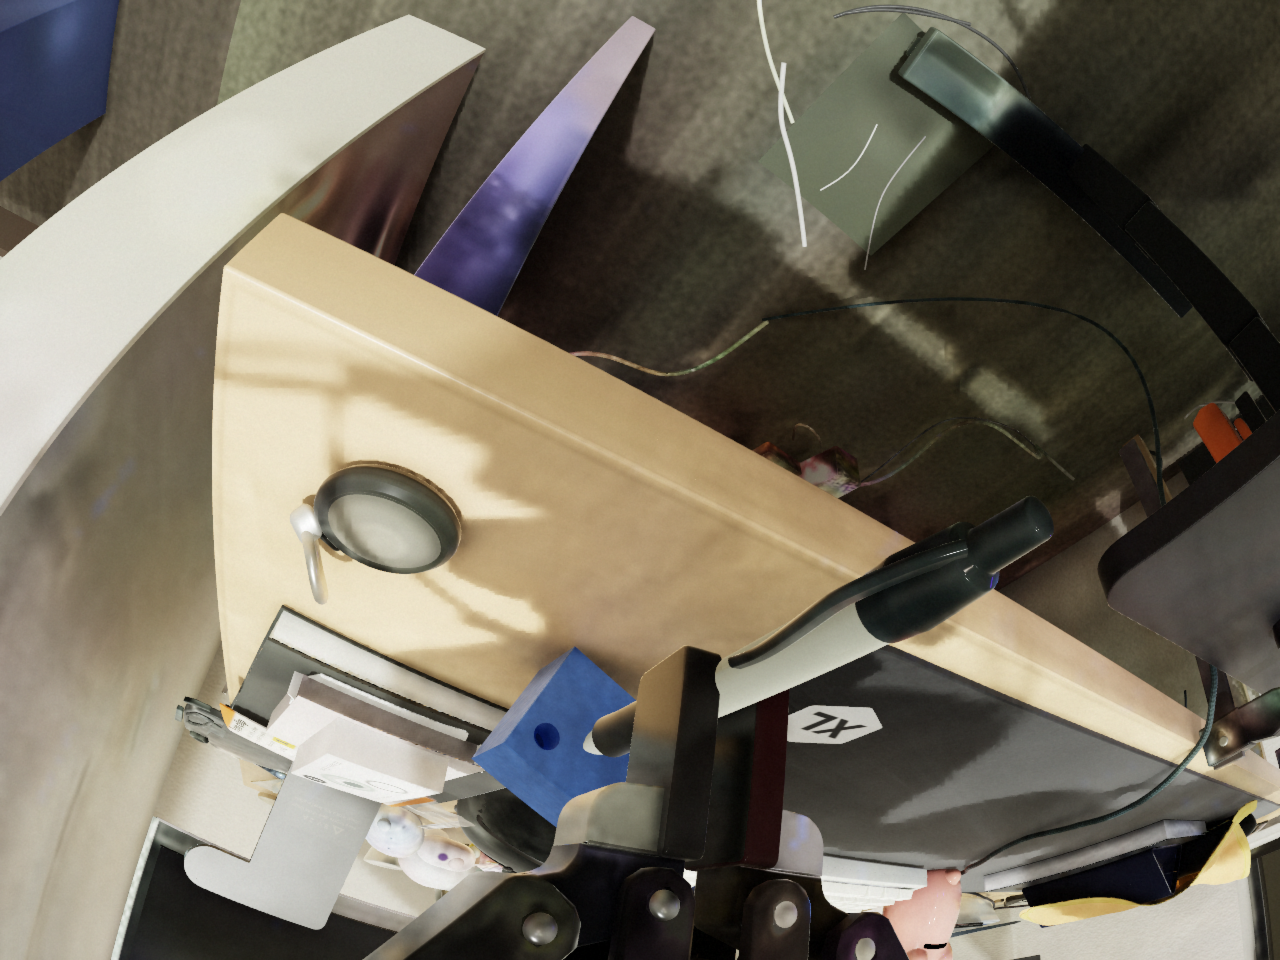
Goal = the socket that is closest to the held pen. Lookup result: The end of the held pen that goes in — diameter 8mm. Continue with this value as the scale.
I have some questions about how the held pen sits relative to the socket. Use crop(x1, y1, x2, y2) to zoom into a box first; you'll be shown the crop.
crop(490, 640, 690, 840)
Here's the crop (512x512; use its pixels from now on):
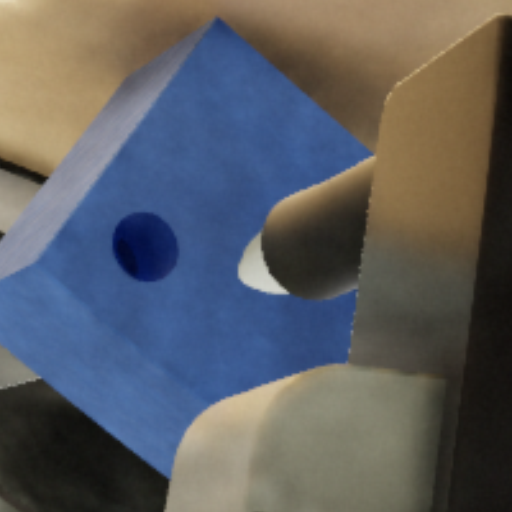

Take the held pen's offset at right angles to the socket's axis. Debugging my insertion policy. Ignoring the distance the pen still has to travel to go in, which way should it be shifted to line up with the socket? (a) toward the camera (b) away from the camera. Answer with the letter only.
a

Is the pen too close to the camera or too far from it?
Too far

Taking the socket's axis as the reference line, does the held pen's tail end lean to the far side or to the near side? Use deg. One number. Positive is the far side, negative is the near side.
-10.5

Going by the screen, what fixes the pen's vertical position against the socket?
Bring it higher

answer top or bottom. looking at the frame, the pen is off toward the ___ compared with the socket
bottom
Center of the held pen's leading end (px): (253, 271)
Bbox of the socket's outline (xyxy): [112, 211, 178, 282]
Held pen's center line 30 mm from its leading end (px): (361, 226)
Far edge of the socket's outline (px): (174, 234)
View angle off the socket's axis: 29.1°
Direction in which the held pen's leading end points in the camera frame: [-0.41, 0.49, 0.77]
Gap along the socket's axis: 18 mm
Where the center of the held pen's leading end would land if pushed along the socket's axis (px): (177, 301)
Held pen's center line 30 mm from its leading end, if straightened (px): (406, 206)
